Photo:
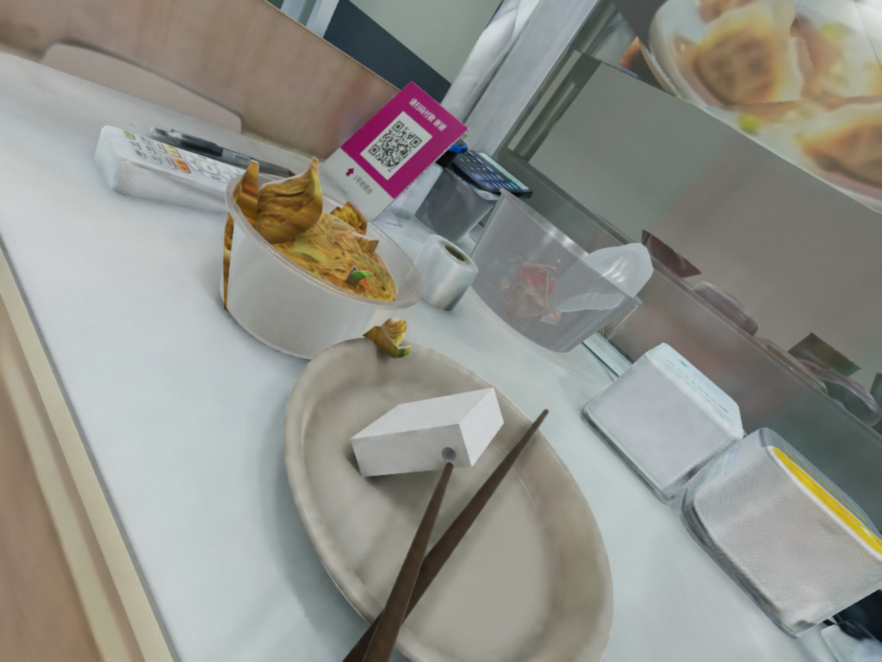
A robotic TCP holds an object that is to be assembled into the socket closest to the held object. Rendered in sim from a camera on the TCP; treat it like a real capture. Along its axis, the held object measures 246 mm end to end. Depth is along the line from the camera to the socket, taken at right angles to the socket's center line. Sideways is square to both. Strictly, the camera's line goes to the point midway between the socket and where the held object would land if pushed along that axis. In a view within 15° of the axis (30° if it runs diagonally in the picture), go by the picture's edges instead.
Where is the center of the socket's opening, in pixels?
(448, 454)

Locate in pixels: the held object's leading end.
(450, 464)

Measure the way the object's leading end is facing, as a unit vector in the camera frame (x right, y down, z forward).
[0.21, -0.20, 0.96]

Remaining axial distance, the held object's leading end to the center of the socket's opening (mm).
2 mm

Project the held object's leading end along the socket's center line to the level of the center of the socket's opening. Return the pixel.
(451, 463)

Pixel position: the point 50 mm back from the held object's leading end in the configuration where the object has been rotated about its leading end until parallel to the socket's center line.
(392, 534)

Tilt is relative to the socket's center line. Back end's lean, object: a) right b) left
a

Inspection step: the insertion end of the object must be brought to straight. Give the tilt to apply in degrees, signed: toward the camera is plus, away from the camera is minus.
7.2°

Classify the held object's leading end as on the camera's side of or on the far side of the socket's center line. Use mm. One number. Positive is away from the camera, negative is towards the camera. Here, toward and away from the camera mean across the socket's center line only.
2

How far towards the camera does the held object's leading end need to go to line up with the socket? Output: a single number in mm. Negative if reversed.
2
